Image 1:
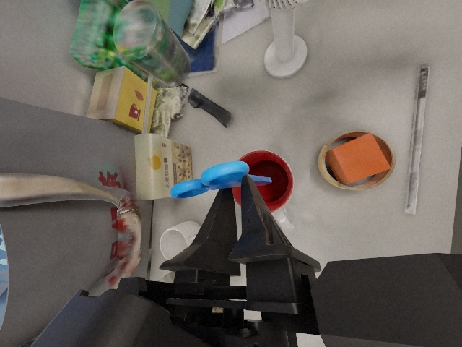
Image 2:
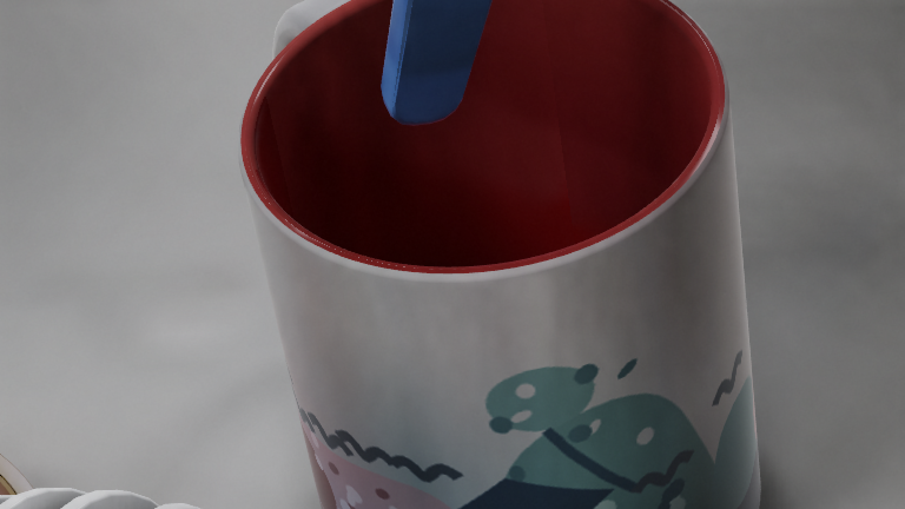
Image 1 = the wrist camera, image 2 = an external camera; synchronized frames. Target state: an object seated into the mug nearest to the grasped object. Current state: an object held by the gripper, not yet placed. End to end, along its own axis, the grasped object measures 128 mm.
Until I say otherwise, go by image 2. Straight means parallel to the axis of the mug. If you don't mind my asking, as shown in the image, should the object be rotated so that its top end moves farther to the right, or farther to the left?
Its top end should move 17° farther to the left.
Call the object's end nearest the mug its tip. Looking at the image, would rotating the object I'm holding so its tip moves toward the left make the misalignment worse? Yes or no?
Yes
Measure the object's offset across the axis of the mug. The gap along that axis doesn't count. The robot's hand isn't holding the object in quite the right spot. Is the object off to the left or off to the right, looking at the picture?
It's off to the left.
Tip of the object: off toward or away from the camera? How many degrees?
Away, 3°
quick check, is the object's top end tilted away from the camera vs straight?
no
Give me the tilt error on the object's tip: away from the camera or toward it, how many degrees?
Away from the camera, 3°
